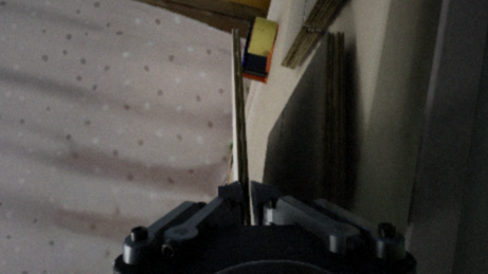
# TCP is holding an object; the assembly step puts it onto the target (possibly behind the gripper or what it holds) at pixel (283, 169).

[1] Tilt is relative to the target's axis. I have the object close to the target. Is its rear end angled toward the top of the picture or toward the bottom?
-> Bottom

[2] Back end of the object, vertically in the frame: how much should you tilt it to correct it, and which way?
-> 14°, up

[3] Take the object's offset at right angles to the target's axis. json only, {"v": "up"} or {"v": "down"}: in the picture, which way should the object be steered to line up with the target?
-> {"v": "up"}

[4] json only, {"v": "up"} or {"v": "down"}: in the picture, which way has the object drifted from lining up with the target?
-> {"v": "down"}

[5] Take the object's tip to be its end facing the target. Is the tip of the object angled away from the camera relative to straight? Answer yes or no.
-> no

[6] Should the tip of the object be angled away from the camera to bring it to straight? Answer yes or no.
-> yes
